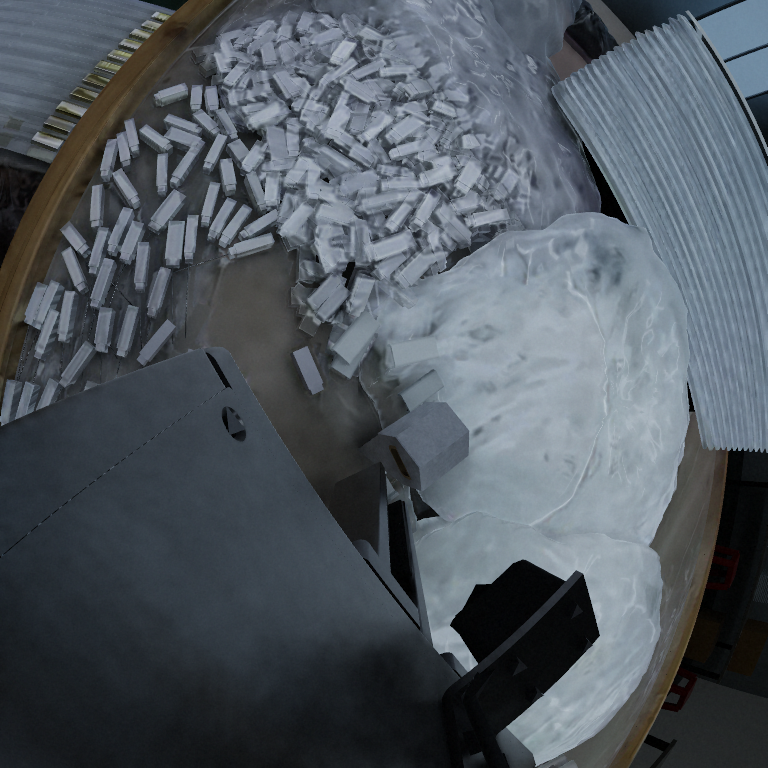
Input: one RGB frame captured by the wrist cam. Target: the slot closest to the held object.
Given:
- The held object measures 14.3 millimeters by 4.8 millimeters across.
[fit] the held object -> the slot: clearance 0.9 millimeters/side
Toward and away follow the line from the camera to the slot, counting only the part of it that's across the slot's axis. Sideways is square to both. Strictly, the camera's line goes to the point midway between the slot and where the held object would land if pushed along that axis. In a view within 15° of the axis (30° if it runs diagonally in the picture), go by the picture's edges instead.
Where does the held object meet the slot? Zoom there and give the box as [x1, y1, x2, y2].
[350, 410, 450, 510]
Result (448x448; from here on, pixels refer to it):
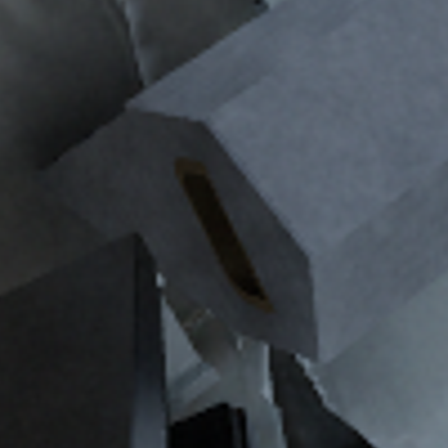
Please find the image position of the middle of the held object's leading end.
[179, 321]
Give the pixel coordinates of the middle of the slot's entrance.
[220, 234]
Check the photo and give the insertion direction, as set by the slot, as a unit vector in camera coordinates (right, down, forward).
[0.78, -0.45, 0.43]
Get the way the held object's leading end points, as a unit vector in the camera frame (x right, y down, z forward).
[0.78, -0.51, 0.37]
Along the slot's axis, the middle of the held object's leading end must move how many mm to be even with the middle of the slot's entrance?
11.3 mm
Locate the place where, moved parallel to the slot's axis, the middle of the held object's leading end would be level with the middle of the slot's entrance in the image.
[261, 263]
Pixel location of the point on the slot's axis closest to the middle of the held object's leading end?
[140, 290]
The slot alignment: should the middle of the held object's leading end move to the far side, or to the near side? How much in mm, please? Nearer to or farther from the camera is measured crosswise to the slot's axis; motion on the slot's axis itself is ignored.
Far side, 4.9 mm
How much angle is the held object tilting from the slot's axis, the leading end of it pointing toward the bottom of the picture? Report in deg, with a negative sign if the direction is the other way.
-2
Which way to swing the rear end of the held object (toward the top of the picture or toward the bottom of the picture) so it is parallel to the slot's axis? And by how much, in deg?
Up, 2°
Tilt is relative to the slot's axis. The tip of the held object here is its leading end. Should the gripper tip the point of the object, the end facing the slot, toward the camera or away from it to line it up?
Away from it
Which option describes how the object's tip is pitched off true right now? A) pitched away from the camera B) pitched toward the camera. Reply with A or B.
B
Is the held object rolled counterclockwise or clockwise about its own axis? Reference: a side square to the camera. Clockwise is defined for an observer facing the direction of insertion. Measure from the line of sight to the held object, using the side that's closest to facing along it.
Clockwise
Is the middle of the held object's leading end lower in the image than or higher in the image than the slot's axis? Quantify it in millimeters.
Lower, 5.1 mm
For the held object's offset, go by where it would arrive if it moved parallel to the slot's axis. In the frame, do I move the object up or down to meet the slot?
up
